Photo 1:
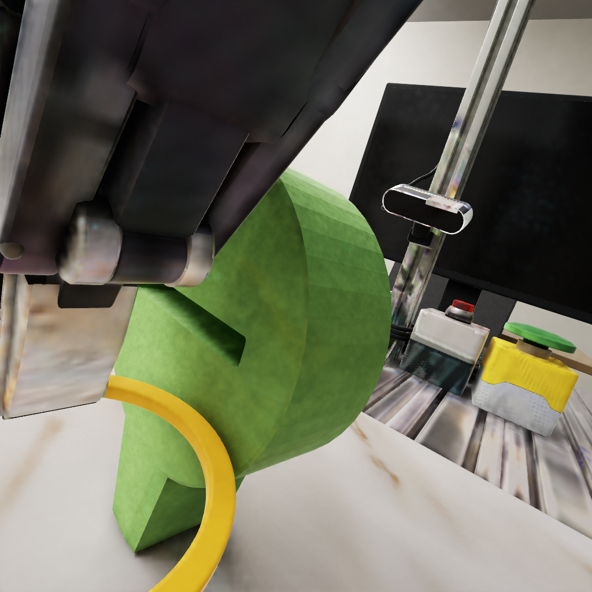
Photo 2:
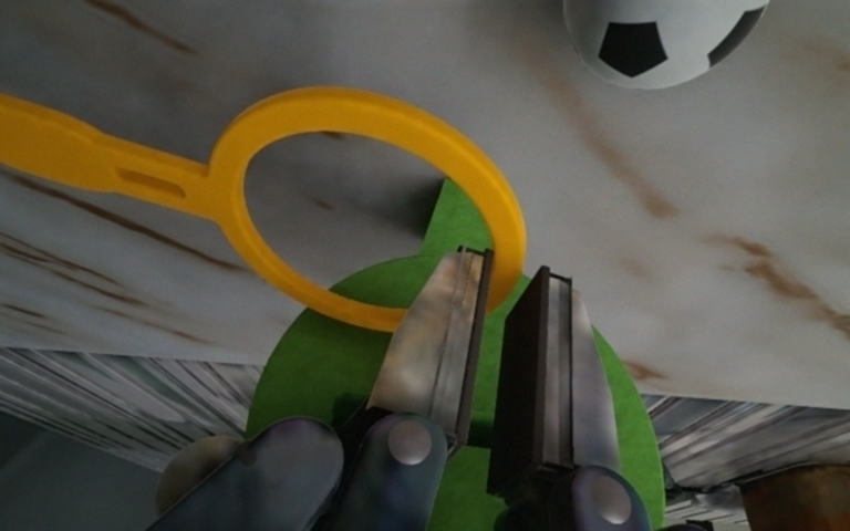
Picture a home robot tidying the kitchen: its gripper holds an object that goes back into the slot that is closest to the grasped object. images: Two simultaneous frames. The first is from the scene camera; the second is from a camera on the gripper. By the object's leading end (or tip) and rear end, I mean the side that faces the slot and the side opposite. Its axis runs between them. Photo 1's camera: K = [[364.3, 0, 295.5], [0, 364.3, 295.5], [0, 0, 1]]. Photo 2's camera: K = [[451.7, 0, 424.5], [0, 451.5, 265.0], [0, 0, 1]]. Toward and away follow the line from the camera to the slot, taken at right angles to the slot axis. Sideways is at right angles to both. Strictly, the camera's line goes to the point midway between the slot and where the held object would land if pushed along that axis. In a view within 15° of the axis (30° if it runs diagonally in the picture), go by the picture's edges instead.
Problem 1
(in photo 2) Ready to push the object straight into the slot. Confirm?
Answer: No. Tilt the object's rear end 3° toward the viewer, pivoting on its leading end. Turn it 8° anticlockwise, as seen from its rear end. Move the object 36.2 mm to the right and 11.0 mm toward the viewer. Then slide it straight in.
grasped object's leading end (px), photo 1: [213, 435]
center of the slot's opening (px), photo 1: [179, 307]
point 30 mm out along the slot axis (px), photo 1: [61, 299]
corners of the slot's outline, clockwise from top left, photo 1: [139, 264], [247, 338], [237, 369], [133, 286]
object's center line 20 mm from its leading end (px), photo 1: [131, 461]
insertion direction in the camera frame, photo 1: [0.67, 0.08, 0.74]
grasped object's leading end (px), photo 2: [353, 318]
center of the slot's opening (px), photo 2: [468, 427]
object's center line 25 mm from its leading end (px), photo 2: [362, 258]
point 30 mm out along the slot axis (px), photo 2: [516, 384]
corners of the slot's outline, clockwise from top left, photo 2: [335, 390], [592, 427], [597, 463], [328, 427]
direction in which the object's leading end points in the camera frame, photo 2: [-0.20, 0.59, 0.78]
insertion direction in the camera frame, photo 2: [-0.20, 0.54, 0.81]
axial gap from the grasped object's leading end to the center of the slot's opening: 0.5 mm
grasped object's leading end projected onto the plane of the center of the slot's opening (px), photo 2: [353, 319]
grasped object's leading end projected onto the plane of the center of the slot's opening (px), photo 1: [215, 435]
